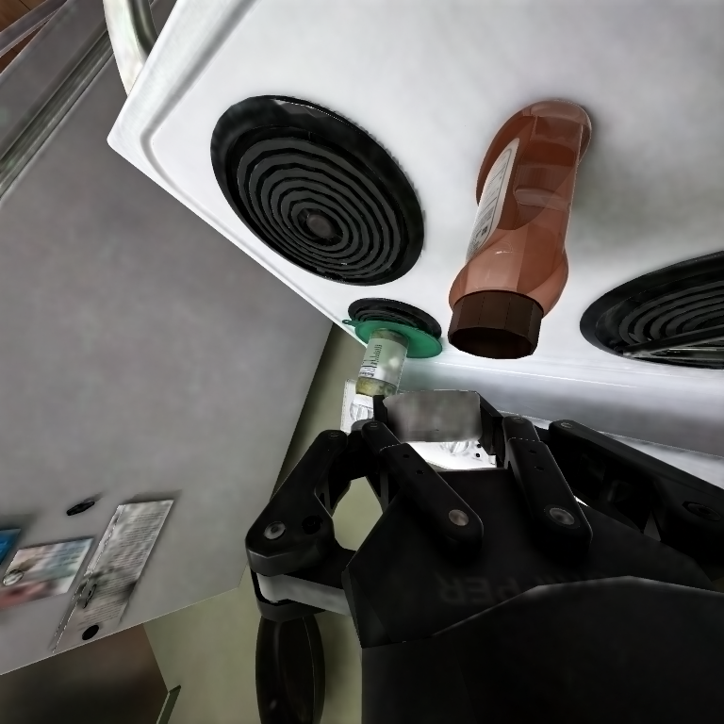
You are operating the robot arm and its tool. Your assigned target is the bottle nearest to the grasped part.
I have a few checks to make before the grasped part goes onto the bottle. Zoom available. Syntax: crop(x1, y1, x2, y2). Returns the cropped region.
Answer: crop(300, 240, 590, 530)
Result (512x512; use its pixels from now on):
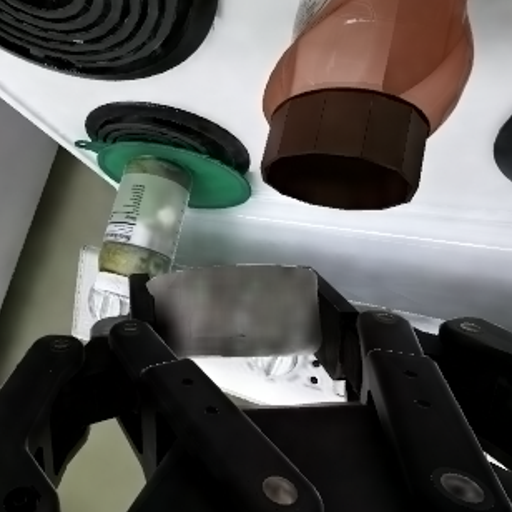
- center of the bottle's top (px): [332, 184]
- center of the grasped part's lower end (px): [227, 280]
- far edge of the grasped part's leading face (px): [230, 291]
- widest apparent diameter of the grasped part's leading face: 170 px
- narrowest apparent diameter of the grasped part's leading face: 27 px
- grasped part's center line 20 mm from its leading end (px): [233, 343]
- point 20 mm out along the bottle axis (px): [320, 240]
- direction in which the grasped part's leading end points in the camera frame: [-0.02, -0.95, 0.31]
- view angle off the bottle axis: 67°
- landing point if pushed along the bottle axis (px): [256, 169]
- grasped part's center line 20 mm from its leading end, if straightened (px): [212, 340]
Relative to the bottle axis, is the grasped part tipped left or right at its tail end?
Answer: right
